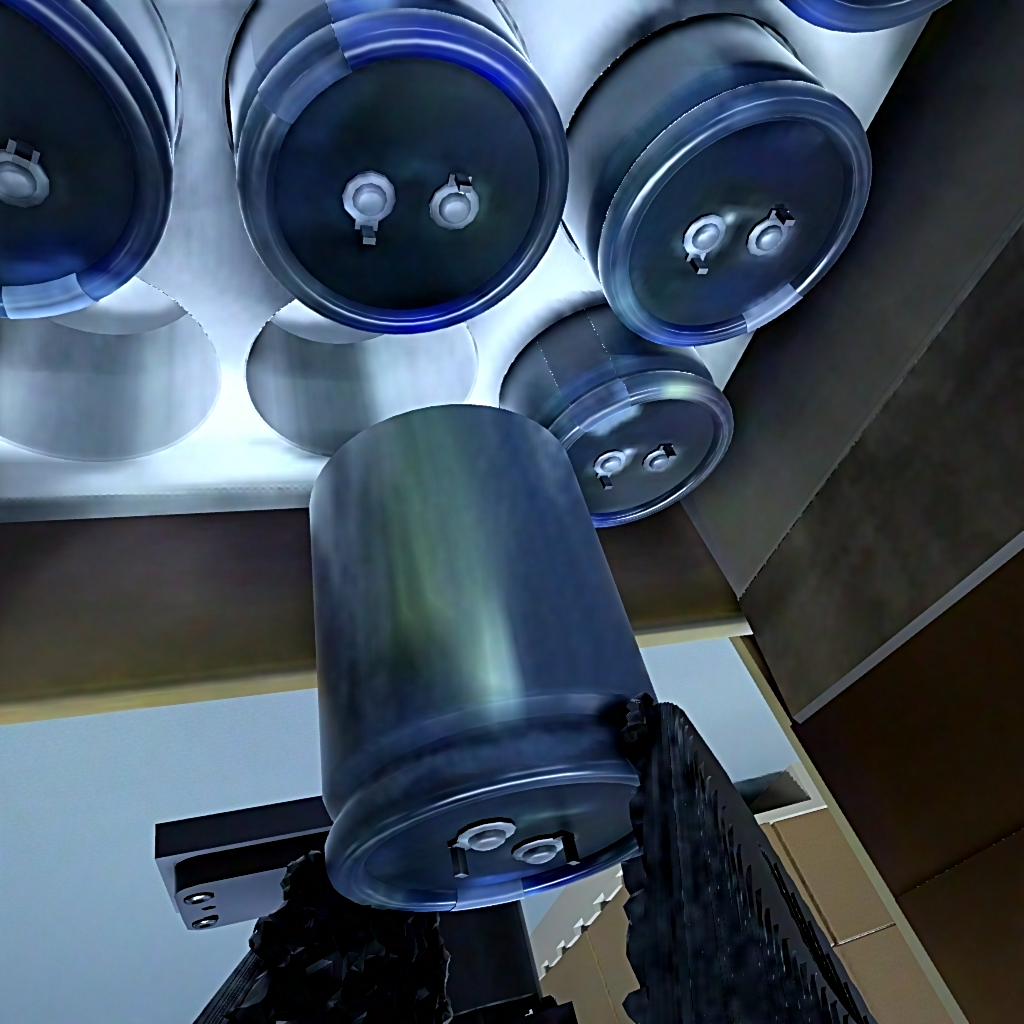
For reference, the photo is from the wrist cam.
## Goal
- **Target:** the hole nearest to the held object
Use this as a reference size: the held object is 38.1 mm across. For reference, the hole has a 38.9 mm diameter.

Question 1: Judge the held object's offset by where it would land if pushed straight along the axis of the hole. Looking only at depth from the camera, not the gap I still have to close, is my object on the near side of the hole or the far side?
It's on the near side.
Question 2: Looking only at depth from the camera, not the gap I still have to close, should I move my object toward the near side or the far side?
Toward the far side.
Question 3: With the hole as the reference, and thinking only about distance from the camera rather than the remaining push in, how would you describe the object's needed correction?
Further from the camera
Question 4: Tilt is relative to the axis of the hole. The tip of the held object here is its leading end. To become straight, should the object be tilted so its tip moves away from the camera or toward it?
It should be tilted so its tip moves toward the camera.
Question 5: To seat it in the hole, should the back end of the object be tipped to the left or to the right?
right
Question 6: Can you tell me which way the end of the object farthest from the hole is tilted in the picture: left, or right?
Left
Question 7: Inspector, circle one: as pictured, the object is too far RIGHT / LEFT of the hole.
Right
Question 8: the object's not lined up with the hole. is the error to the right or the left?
to the right
